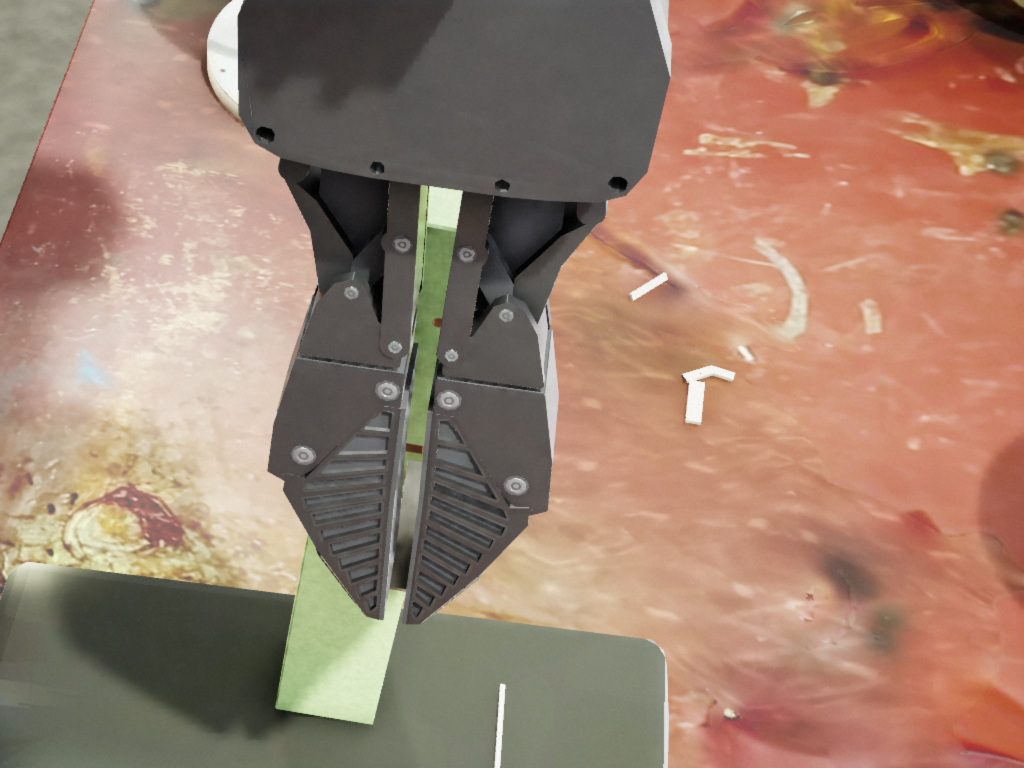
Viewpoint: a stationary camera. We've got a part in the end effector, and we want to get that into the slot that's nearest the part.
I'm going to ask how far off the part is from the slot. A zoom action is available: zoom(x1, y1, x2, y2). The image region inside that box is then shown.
zoom(320, 410, 490, 580)
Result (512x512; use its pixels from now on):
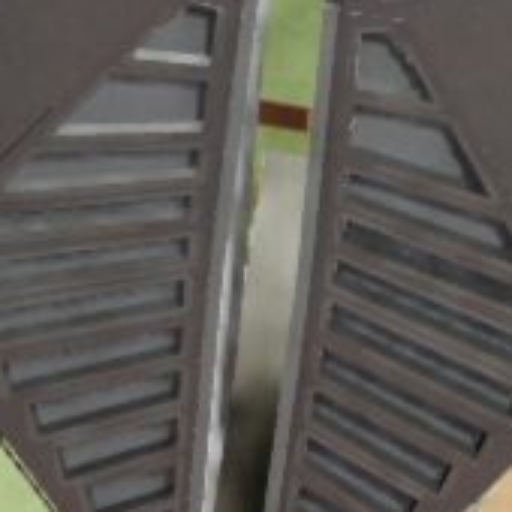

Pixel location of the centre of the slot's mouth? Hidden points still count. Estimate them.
(270, 113)

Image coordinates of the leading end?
(296, 158)

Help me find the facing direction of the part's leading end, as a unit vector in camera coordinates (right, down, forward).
[0.11, -0.85, 0.51]

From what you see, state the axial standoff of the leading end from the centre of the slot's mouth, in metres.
0.0041 m

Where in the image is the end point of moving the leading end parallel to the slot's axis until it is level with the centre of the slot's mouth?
(300, 123)

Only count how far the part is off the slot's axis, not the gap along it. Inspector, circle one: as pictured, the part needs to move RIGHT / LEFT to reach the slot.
Left

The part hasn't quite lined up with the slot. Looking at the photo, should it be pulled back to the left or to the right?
It should be pulled back to the left.

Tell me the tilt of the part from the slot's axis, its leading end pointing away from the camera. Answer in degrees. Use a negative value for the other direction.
-16

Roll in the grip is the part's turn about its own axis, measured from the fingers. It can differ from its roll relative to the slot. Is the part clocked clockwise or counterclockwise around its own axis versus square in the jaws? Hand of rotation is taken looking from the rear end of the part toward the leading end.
clockwise

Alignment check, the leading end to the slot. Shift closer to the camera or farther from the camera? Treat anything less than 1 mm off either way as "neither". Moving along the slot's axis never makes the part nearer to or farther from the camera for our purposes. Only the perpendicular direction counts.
neither

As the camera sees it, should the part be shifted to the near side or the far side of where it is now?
the near side

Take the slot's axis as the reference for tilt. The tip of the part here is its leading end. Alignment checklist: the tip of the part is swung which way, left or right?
right

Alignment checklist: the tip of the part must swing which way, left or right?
left
